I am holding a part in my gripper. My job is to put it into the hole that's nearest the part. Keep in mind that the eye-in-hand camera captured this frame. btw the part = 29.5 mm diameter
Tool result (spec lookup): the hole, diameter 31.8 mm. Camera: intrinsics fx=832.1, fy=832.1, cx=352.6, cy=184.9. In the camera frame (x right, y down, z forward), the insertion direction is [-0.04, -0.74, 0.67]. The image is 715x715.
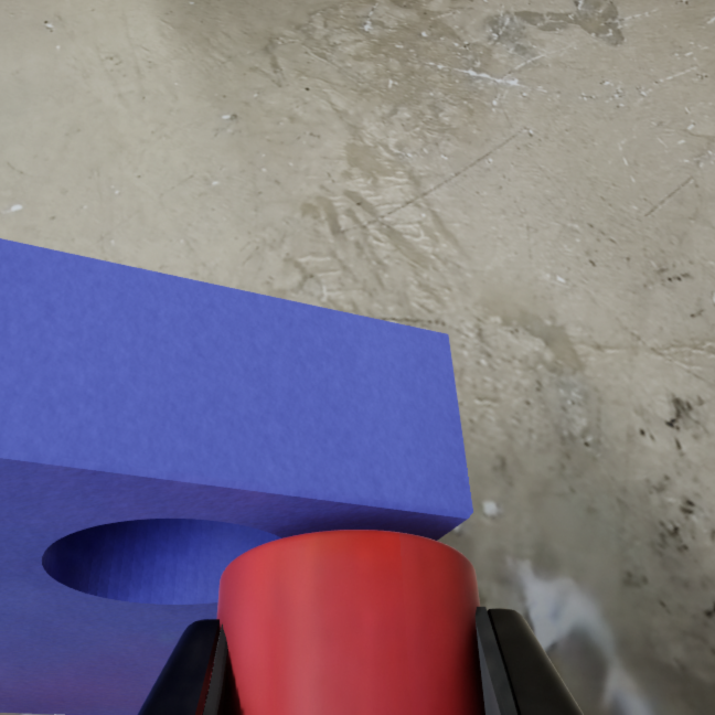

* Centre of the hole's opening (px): (176, 566)
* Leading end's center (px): (348, 577)
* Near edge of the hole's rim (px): (166, 518)
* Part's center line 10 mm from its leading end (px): (350, 674)
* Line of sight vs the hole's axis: 72°
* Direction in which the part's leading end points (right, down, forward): [-0.03, -0.72, 0.69]
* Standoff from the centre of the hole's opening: 3.9 mm
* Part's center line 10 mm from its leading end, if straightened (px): (352, 674)
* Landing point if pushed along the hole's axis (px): (346, 542)
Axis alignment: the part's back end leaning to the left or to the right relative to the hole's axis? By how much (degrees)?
Left, 1°
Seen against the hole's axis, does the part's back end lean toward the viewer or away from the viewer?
Toward
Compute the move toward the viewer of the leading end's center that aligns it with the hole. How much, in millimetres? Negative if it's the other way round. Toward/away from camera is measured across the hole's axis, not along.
-7.6
